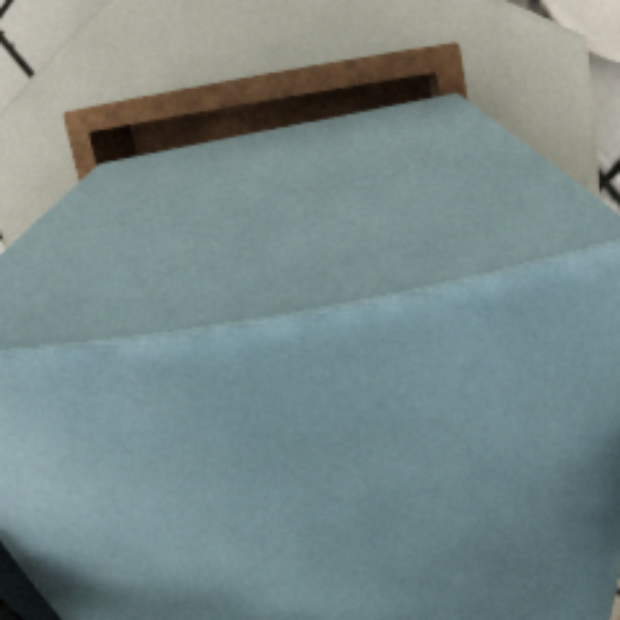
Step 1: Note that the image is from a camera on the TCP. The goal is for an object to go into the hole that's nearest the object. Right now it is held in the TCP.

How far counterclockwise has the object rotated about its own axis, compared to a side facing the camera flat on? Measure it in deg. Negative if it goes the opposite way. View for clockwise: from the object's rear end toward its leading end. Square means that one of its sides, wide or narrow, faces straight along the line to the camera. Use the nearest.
10
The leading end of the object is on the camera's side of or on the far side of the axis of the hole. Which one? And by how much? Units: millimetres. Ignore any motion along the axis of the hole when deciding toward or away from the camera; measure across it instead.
far side, 0.7 mm
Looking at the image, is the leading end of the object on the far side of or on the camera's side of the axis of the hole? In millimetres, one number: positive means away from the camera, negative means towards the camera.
0.7
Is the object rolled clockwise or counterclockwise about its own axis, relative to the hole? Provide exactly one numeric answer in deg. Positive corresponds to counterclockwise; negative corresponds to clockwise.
1
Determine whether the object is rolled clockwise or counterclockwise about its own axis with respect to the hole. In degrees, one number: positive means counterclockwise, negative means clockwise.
1
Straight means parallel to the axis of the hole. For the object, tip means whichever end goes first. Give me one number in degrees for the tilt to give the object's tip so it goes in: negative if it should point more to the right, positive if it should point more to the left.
-6°
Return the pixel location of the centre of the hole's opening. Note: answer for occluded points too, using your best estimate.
x=286, y=271
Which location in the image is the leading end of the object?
x=311, y=293
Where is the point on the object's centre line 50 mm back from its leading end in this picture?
x=315, y=461
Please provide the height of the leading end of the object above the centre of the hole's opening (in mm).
5.7 mm
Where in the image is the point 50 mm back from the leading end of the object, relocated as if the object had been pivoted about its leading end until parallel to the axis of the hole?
x=277, y=456
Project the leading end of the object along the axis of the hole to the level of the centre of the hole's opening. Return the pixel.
x=313, y=281
